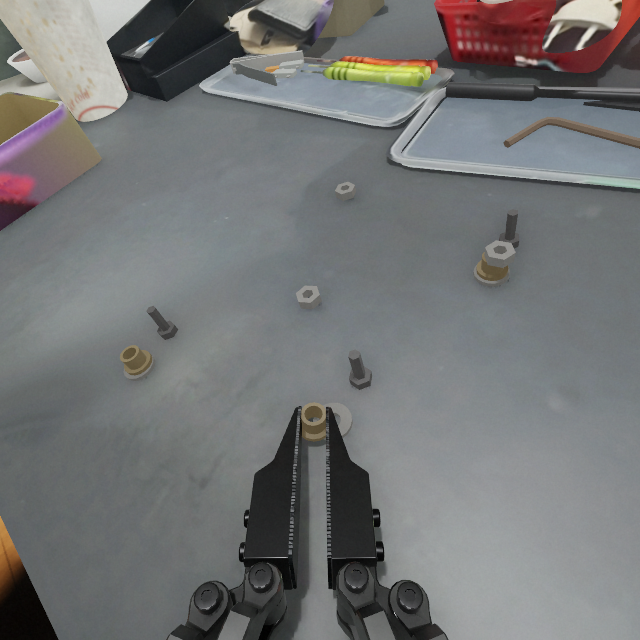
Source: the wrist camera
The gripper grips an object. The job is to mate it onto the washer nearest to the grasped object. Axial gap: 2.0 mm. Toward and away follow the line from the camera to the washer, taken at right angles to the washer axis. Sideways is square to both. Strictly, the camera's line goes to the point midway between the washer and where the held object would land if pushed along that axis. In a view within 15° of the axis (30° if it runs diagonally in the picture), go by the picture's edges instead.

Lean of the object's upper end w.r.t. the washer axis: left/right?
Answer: Right
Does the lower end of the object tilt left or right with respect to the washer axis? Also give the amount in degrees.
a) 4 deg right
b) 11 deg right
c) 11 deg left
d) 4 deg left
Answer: c
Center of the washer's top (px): (332, 420)
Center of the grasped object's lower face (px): (314, 425)
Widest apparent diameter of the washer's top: 40 px
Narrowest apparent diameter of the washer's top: 35 px
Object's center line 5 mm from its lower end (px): (313, 418)
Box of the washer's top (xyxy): [312, 402, 351, 439]
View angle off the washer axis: 29 deg
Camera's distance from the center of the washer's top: 17.7 cm
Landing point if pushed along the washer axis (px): (315, 427)
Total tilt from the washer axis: 11 deg
